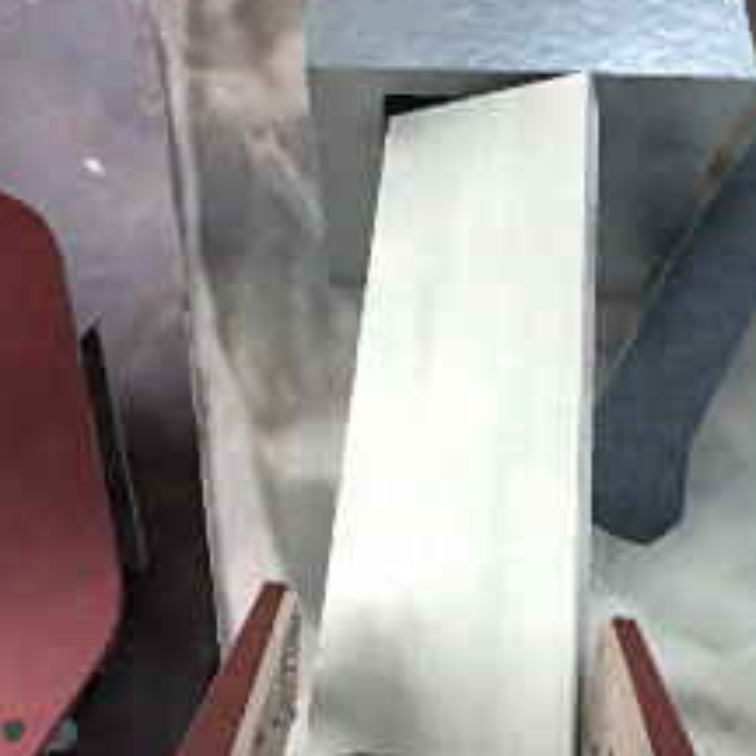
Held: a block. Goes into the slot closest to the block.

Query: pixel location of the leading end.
x=491, y=114
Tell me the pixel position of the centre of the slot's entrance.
x=487, y=124
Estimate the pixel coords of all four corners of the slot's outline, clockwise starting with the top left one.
x=382, y=94, x=600, y=99, x=583, y=152, x=382, y=147
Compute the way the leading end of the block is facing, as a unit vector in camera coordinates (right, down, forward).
[0.09, -0.94, 0.32]
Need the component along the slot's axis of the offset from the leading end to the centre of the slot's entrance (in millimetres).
3 mm
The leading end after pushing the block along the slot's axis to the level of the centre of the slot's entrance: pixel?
x=491, y=105
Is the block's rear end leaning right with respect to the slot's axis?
No
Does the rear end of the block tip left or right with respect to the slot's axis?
Left
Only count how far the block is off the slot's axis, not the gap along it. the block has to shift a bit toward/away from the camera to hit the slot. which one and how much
away, 5 mm
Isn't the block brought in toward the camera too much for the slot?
Yes
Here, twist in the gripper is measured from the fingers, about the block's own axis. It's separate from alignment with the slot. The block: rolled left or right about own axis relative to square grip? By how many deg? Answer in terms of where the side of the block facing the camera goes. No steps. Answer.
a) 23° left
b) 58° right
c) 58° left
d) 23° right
a
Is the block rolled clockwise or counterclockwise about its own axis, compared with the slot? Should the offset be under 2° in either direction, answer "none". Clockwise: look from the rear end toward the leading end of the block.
Counterclockwise
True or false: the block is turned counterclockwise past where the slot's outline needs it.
True
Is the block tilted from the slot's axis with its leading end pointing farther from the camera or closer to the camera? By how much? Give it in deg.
Farther, 1°
